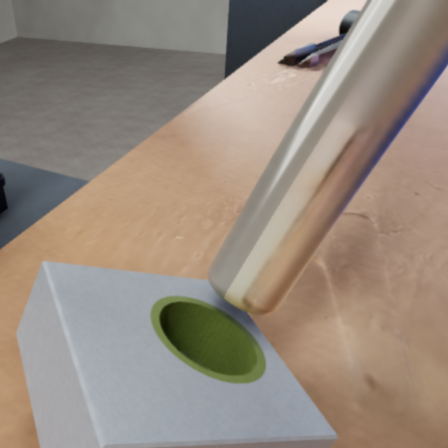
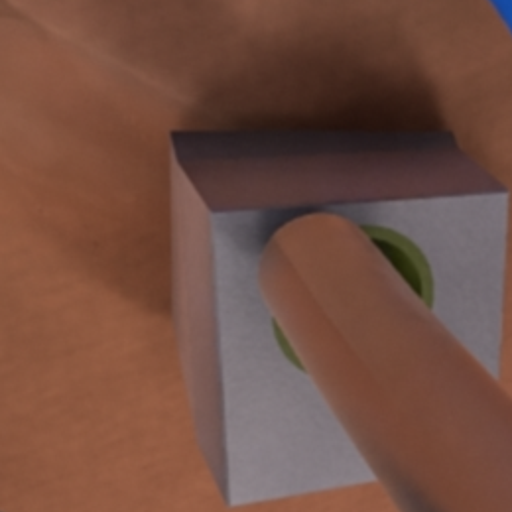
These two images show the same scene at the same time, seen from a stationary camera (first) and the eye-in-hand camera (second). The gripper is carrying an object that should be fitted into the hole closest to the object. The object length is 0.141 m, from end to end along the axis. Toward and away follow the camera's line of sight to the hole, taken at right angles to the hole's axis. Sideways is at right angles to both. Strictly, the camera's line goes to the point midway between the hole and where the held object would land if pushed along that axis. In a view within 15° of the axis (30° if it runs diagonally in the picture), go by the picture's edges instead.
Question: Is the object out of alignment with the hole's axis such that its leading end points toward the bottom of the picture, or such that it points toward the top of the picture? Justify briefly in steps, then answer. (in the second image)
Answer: Leading end at (314, 266)
50 mm back along its center line: (415, 396)
If it were straight, that would be at (426, 411)
The difference has a component of 17.2 px toward the top of the picture
At about 6.72 px/mm, that's 17.2 / 6.72 = 2.6 mm
Its tail end leans asin(2.6 / 50) = 3° that way, so its leading end points toward the bottom of the picture
Final answer: down
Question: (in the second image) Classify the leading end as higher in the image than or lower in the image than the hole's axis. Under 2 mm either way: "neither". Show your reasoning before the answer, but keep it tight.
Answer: Leading end at (314, 266), hole at (355, 305)
Gap along the axis ≈ 6.6 mm
Pushed straight in, it lands at (302, 251)
Its miss has a component of 64.4 px toward the top of the picture
Scale that way ≈ 5.57 px/mm
Offset = 64.4 / 5.57 = 11.6 mm
Final answer: higher
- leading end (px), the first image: (238, 293)
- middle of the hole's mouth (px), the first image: (208, 336)
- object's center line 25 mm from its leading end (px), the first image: (294, 208)
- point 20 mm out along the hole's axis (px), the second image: (395, 355)
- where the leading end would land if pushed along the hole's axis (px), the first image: (226, 313)
